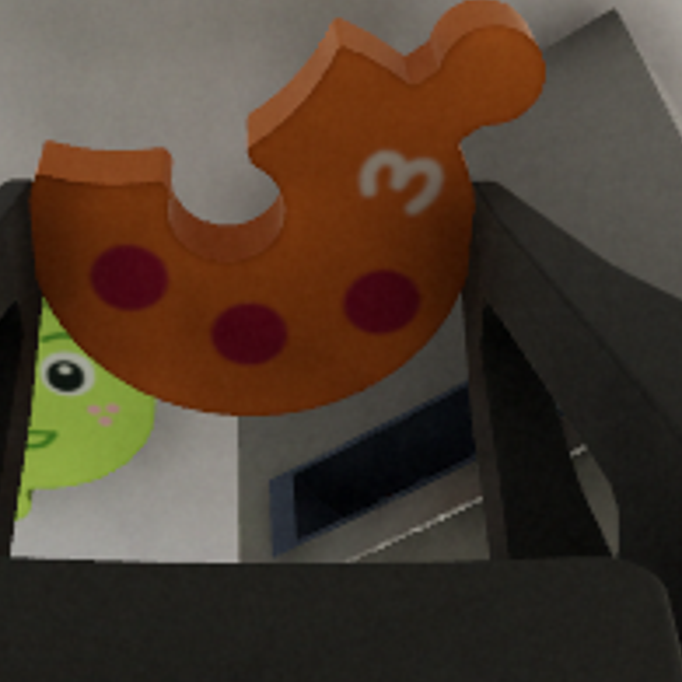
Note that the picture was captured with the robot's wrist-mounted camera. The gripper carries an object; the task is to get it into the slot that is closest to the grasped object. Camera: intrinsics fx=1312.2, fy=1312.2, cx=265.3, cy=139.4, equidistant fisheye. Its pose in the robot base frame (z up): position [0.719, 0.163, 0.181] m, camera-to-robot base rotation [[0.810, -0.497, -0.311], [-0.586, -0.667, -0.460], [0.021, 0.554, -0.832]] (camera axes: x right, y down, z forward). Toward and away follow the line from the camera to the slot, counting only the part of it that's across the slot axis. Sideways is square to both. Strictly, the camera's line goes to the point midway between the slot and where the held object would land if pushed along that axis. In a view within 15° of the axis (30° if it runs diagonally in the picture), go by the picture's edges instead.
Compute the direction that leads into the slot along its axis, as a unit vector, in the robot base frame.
[0.00, -1.00, 0.00]
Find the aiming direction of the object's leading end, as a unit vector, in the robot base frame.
[-0.01, -0.99, 0.10]
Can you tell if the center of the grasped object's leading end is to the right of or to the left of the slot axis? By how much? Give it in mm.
left, 0.3 mm
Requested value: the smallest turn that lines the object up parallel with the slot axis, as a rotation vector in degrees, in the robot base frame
[6, 0, 0]
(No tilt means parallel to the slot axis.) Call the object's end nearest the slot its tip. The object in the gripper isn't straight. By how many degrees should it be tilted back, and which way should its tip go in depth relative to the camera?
5°, tip away from the camera
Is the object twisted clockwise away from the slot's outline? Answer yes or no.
No
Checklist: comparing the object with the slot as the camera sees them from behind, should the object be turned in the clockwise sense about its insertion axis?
Yes
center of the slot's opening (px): (441, 434)
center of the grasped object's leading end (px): (371, 364)
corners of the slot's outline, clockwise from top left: (292, 474), (588, 321), (608, 386), (296, 540)
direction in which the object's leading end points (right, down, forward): [0.58, 0.72, 0.38]
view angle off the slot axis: 48°
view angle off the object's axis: 57°
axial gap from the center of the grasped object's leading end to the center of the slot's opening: 16.1 mm
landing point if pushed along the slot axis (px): (440, 436)
